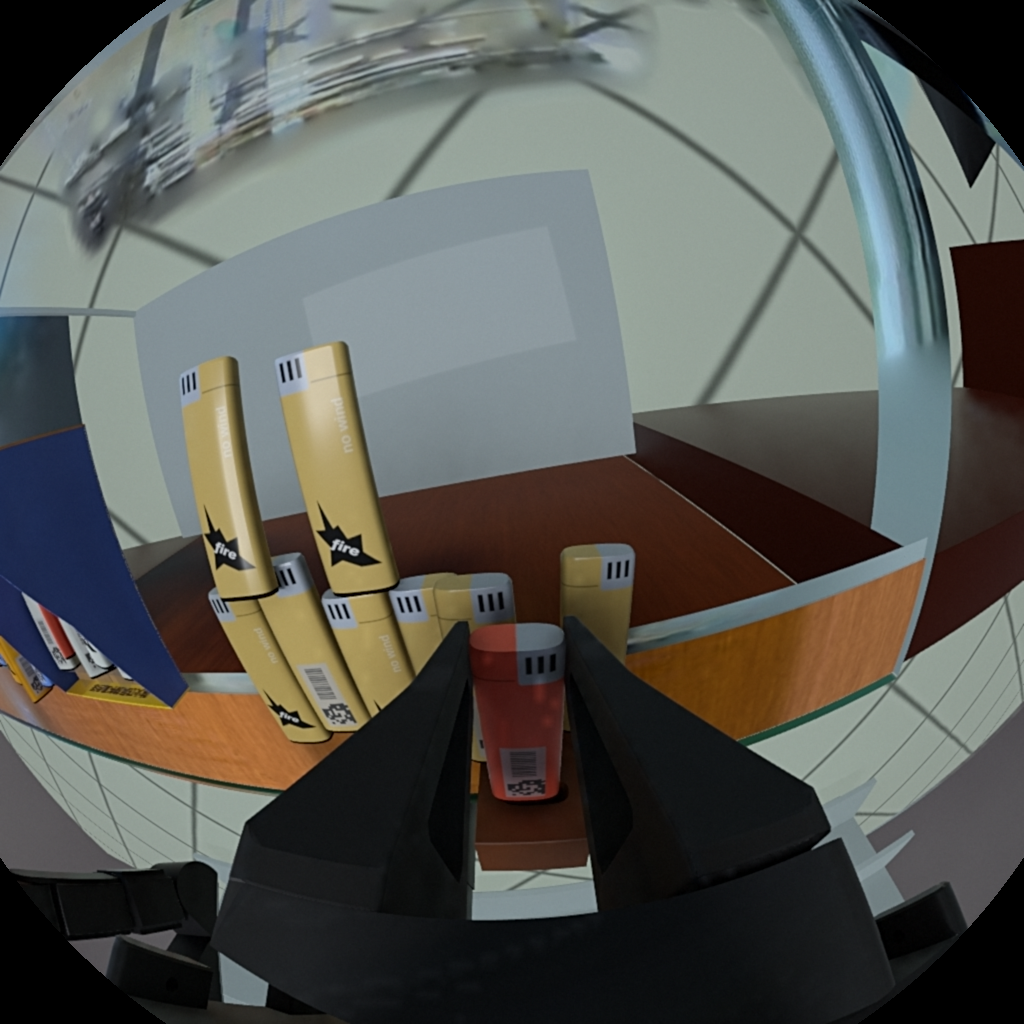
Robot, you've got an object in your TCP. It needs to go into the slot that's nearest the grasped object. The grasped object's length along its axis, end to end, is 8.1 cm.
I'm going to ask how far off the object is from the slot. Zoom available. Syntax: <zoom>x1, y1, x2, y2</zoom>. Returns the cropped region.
<zoom>370, 550, 660, 840</zoom>
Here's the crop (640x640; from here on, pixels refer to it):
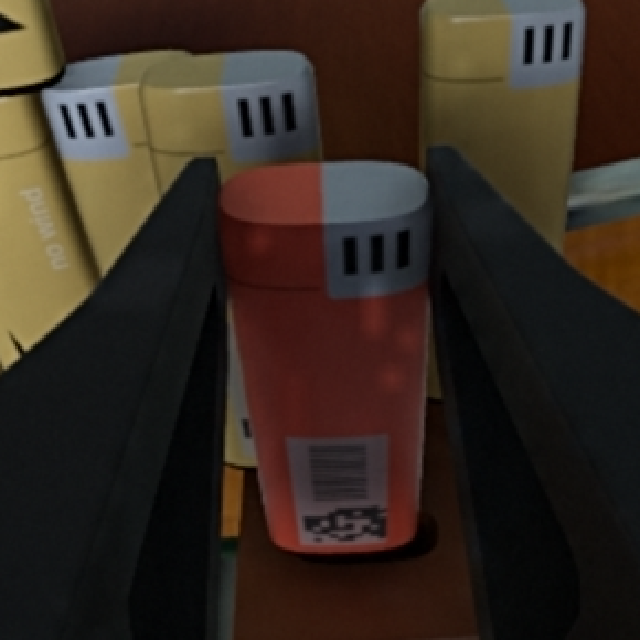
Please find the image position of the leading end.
(343, 529)
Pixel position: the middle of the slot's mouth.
(363, 535)
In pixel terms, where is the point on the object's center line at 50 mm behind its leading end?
(333, 358)
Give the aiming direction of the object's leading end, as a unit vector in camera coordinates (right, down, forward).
[0.05, 0.91, 0.42]
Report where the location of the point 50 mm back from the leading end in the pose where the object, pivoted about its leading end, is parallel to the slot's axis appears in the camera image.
(331, 329)
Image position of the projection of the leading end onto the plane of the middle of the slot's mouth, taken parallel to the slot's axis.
(343, 537)
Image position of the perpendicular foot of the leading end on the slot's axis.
(363, 527)
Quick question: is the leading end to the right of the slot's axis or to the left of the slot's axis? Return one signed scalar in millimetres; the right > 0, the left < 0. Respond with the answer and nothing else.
-3.4
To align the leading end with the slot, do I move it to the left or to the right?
right
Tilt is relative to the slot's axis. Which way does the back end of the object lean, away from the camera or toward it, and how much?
Toward the camera, 6 degrees.
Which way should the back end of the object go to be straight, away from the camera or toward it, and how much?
Away from the camera, 6 degrees.
